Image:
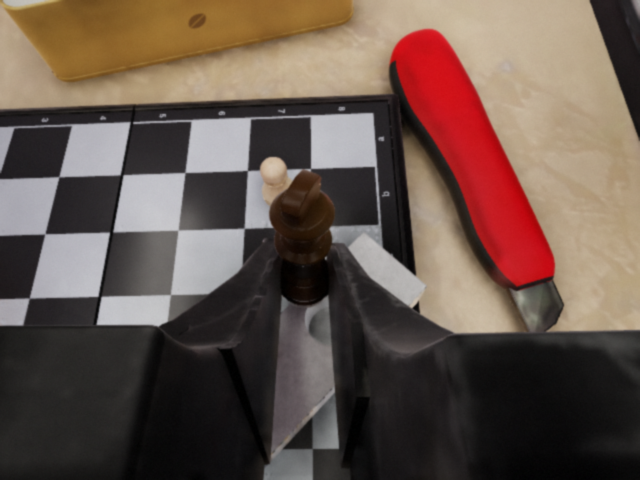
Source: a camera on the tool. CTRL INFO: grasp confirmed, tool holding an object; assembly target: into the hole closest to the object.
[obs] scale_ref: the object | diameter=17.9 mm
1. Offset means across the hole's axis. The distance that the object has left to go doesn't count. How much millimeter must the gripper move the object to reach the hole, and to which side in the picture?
8.6 mm to the right
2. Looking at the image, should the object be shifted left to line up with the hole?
No
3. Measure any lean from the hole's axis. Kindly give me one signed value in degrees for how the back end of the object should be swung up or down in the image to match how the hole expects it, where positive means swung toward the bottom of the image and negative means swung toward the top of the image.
+9°
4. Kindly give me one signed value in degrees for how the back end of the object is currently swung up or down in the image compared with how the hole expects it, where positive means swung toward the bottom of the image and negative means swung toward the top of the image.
-9°
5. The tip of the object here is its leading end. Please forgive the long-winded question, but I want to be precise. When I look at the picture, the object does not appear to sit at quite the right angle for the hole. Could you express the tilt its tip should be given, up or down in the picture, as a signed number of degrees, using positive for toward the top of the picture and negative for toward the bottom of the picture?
+9°
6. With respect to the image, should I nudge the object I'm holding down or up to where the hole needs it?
down
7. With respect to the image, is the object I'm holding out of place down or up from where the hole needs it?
up
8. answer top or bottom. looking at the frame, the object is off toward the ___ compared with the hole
top
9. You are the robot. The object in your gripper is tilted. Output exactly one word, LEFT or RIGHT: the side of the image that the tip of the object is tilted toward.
LEFT
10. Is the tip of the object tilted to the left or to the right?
The tip is tilted to the left.
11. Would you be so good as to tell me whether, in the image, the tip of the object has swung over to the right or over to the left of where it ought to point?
It has swung 3° over to the left.
